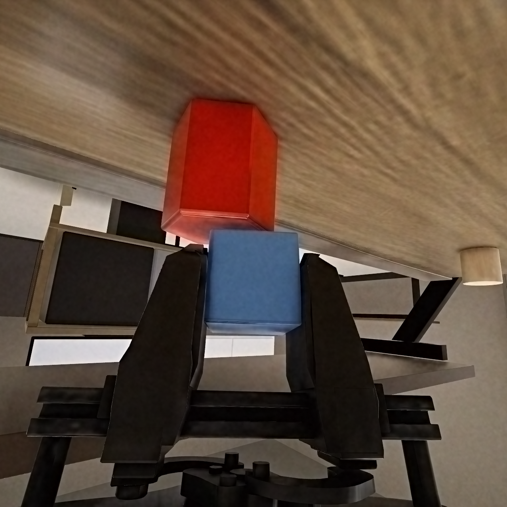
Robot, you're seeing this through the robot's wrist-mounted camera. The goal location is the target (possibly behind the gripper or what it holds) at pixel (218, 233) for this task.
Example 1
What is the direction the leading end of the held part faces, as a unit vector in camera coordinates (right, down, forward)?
[0.03, -0.93, 0.36]
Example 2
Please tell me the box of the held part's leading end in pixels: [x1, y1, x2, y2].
[209, 227, 298, 263]
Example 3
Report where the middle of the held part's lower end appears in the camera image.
(251, 247)
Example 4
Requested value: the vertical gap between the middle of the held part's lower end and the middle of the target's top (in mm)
5.2
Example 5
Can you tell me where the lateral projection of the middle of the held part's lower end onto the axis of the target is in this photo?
(217, 247)
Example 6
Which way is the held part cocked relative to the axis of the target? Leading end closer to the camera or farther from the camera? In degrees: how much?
8 degrees farther
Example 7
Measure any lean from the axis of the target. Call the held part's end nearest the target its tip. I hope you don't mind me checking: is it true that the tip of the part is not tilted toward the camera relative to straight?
Yes
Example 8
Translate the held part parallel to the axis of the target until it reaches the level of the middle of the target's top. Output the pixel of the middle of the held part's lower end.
(252, 233)
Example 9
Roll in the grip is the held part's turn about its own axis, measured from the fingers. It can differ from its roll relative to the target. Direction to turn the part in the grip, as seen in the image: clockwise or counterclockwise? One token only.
clockwise
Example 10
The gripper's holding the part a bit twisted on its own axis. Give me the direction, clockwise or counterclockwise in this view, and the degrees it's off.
Counterclockwise, 3°
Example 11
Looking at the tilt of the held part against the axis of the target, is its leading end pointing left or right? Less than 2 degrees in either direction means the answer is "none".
none
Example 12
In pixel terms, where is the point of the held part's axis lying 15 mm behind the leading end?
(250, 288)
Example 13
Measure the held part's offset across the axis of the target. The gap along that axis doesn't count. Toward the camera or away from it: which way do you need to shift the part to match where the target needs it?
Away
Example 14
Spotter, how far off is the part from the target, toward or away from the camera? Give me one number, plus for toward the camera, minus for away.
+3.0 mm
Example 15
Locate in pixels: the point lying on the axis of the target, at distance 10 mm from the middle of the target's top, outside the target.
(216, 260)
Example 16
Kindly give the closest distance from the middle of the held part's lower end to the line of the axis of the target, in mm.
13.0
